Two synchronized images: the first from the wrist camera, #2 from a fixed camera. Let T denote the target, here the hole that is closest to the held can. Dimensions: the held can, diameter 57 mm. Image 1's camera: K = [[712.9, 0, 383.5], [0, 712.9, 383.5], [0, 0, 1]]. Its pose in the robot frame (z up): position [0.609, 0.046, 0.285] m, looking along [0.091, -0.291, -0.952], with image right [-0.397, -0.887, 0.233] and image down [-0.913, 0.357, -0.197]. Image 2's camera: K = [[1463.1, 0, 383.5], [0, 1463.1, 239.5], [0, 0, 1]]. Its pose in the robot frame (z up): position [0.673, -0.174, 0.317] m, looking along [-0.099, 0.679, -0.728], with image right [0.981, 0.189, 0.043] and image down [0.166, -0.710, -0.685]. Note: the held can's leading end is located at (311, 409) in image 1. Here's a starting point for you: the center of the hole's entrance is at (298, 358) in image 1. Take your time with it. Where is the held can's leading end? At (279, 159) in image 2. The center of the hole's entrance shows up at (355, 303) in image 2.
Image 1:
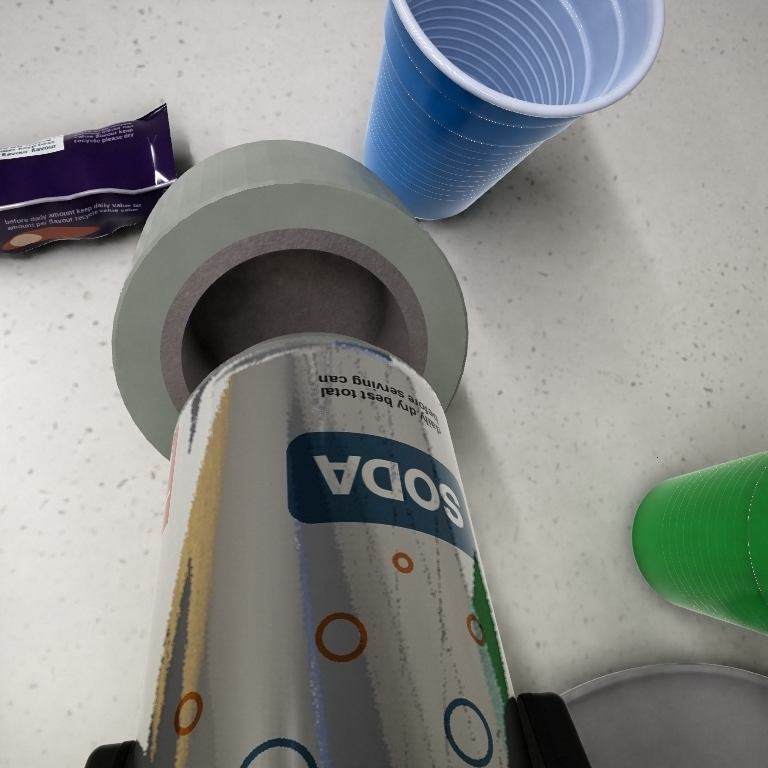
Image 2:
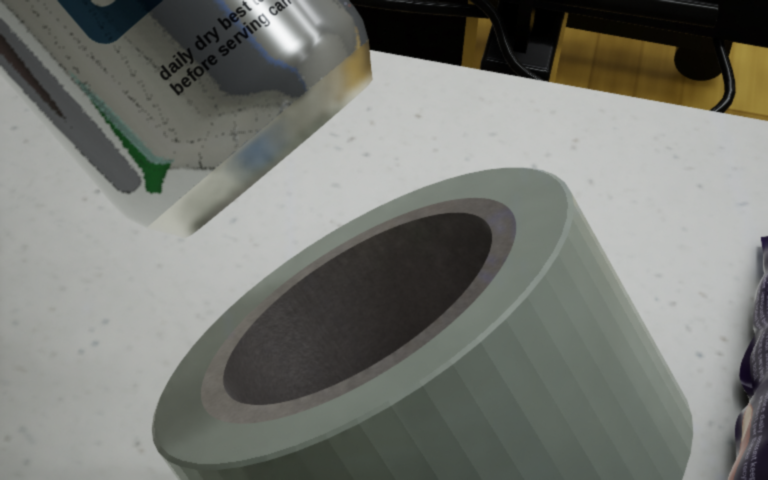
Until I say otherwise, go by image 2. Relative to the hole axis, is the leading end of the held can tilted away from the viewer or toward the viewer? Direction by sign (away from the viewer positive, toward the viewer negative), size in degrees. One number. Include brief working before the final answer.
If it were straight, the held can would be seen about 75° from end-on
It's seen about 89° from end-on
Its back end leans 89 - 75 = 14° away from the viewer, so its leading end points toward the viewer
So: -14
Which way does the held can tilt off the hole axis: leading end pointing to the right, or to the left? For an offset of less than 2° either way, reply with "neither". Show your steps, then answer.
Leading end at (279, 159)
30 mm back along its center line: (172, 33)
If it were straight, that would be at (191, 21)
The difference has a component of 23.0 px to the left
At about 5.57 px/mm, that's 23.0 / 5.57 = 4.1 mm
Its back end leans asin(4.1 / 30) = 8° that way, so its leading end points to the right
So: right
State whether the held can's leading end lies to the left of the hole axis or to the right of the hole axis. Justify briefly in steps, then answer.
Leading end at (279, 159), hole at (355, 303)
Gap along the axis ≈ 32.9 mm
Pushed straight in, it lands at (368, 300)
Its miss has a component of 13.2 px to the right
Scale that way ≈ 5.2 px/mm
Offset = 13.2 / 5.2 = 2.5 mm
So: right
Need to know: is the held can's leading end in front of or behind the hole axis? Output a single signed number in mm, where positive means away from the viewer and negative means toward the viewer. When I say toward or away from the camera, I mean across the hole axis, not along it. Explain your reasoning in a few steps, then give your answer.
Image 2: leading end at (279, 159), hole at (355, 303)
Image 1: leading end at (311, 409), hole at (298, 358)
Let g be the gap along the axis, d the offset away from image 2's camera, and s the offset to the right in image 2
s ≈ 2.5 mm
In image 2 it looks 29.8 mm out along the axis: 0.93 g + 0.36 d = 29.8
In image 1 it looks 0.4 mm across the axis (right is positive): -0.78 d - 0.63 s = 0.4
Solving: g = 33.0 mm, d = -2.5 mm
So: -2.5
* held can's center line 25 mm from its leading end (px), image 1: (316, 501)
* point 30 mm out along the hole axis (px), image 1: (310, 417)
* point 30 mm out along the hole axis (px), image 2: (274, 177)
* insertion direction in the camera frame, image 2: [0.50, 0.80, 0.33]
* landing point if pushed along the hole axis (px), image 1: (298, 346)
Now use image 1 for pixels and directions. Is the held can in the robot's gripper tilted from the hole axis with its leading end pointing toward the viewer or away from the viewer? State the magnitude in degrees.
15° toward
